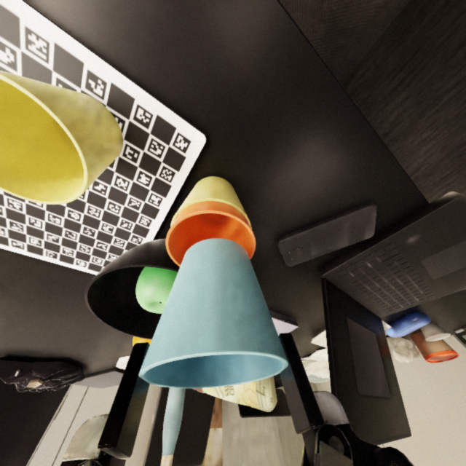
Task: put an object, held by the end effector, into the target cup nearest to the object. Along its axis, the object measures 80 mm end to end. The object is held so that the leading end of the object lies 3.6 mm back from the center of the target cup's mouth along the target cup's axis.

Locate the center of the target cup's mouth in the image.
[211, 248]
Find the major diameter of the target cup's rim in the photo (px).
84
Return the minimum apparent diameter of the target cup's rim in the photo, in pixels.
61
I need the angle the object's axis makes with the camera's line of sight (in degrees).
50
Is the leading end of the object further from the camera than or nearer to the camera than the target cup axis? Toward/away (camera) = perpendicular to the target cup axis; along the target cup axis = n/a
further
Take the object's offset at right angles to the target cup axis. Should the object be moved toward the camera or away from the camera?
toward the camera
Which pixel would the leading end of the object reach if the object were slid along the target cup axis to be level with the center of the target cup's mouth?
[216, 257]
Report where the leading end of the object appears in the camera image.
[216, 260]
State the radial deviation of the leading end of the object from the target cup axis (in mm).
12
